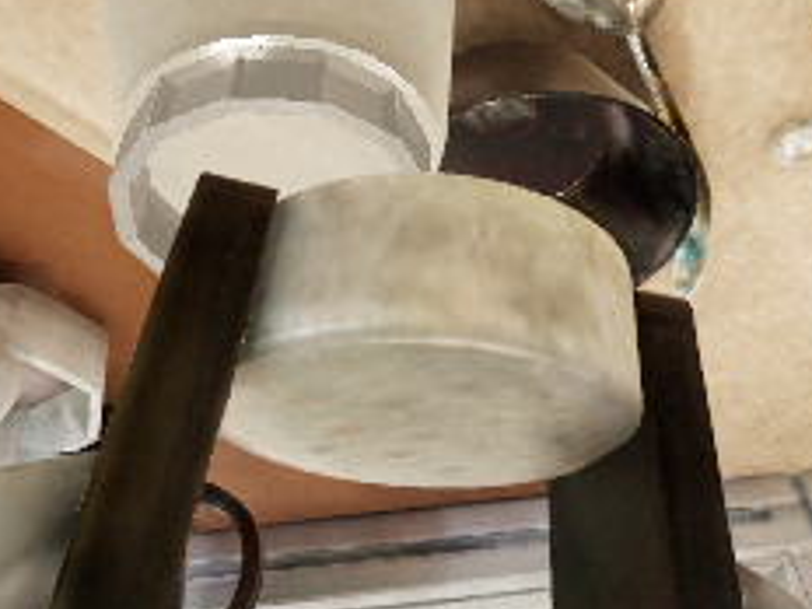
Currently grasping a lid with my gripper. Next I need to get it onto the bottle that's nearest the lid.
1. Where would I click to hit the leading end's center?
[432, 277]
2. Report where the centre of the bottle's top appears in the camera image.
[277, 217]
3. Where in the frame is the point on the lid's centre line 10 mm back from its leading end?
[424, 370]
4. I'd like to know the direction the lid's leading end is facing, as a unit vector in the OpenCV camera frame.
[0.04, -0.77, 0.63]
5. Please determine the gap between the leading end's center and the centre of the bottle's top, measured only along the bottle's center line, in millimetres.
9.6
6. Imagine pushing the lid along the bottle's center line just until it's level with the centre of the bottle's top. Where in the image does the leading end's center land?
[425, 209]
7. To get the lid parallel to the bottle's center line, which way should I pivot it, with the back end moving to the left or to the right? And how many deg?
8 degrees right
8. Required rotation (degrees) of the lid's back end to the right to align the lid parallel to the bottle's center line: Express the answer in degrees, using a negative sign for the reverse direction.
8
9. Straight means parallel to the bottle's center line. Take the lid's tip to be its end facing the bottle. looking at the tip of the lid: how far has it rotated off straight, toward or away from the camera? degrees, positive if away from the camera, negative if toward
-10°
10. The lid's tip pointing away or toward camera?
toward
